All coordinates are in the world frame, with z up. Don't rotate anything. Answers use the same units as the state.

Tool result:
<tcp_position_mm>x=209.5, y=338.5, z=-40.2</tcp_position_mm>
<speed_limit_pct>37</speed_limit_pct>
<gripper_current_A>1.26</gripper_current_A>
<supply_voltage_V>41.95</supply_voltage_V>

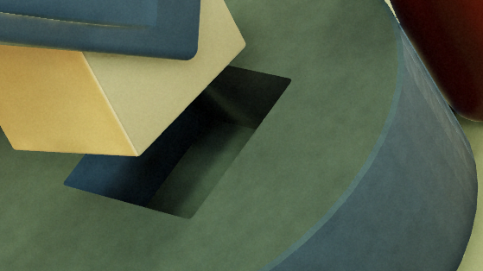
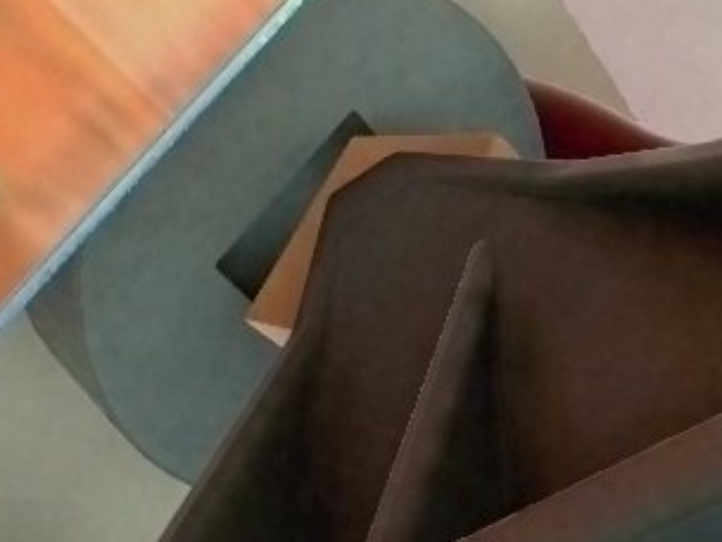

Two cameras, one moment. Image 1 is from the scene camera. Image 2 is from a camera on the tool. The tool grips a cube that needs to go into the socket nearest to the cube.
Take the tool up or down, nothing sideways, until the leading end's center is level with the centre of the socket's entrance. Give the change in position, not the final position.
x=0.0, y=0.0, z=-11.3
